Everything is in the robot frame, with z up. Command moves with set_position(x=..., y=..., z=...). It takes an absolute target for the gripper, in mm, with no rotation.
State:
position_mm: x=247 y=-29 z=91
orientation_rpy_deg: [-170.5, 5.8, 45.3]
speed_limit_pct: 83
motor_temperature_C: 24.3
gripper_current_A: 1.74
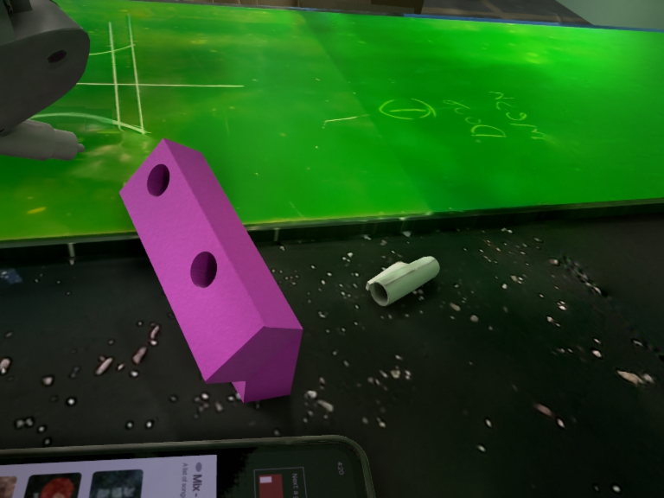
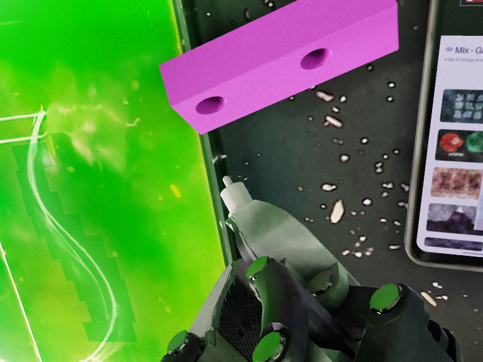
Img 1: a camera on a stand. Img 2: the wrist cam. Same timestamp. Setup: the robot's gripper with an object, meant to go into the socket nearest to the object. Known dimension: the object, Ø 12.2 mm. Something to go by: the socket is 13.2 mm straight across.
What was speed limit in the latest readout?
83%
